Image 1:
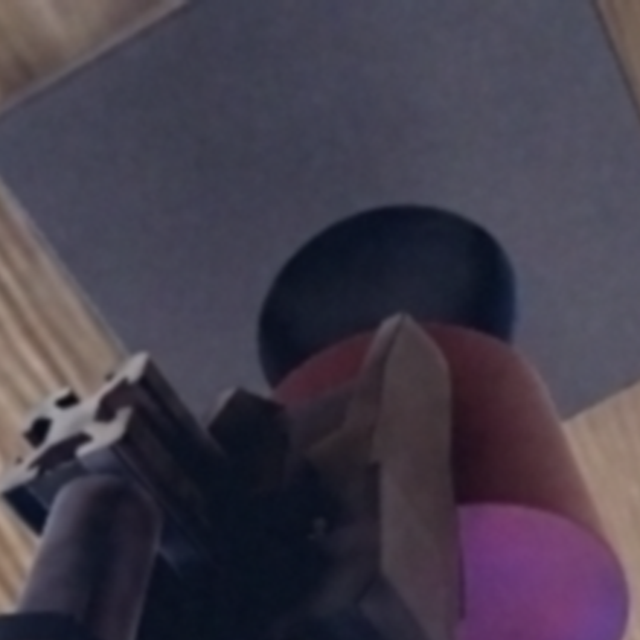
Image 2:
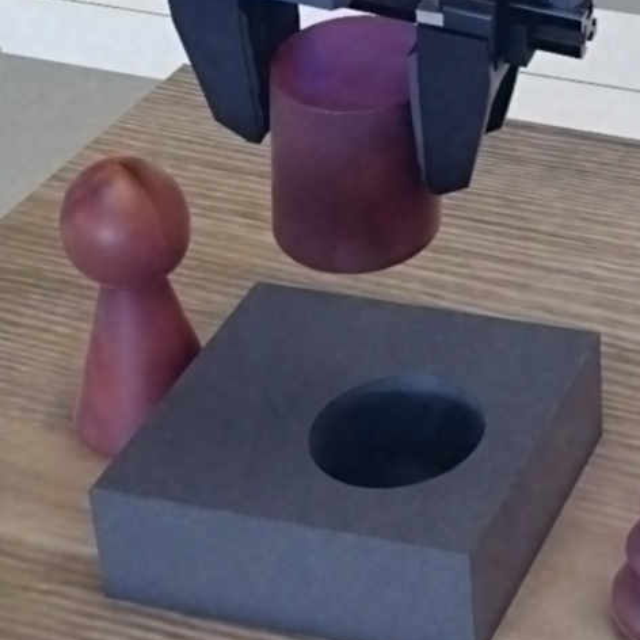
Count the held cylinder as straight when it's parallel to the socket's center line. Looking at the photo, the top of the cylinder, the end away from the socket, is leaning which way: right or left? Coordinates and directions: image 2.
right
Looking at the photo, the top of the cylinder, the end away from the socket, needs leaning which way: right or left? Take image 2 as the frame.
left
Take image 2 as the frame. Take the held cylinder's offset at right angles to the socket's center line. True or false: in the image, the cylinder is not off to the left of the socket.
False
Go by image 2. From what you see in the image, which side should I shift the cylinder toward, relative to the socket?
The right
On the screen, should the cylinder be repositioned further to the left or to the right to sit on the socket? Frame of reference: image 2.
It should be repositioned further to the right.
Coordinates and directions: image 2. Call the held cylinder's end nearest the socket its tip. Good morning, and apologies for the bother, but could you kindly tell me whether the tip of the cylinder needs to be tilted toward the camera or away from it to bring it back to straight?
Toward
